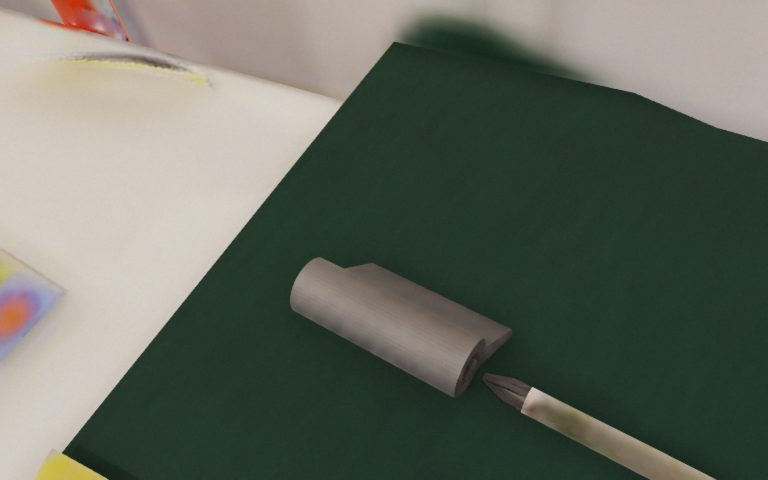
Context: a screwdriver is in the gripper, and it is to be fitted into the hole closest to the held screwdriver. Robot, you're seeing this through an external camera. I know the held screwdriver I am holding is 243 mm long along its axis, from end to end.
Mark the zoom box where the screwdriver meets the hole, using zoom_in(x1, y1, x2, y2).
zoom_in(410, 280, 610, 480)
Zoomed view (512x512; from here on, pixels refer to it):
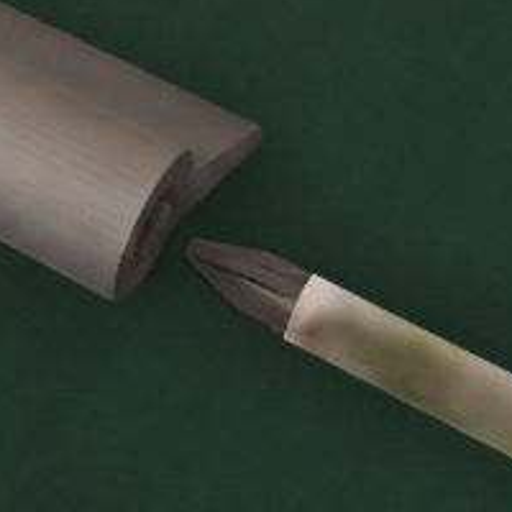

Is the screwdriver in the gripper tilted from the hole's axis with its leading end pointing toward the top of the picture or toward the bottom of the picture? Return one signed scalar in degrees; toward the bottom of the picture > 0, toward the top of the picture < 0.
1

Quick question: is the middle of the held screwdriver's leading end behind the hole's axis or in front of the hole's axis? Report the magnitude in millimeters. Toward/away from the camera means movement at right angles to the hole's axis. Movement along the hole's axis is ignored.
Behind, 2 mm

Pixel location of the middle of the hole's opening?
[154, 226]

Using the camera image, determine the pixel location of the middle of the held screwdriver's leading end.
[188, 249]

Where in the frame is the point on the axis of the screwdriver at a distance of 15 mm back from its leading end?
[357, 334]

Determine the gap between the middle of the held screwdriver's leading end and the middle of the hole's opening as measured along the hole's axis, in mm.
3 mm

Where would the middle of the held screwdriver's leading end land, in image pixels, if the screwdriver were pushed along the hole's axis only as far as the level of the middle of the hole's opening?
[155, 232]
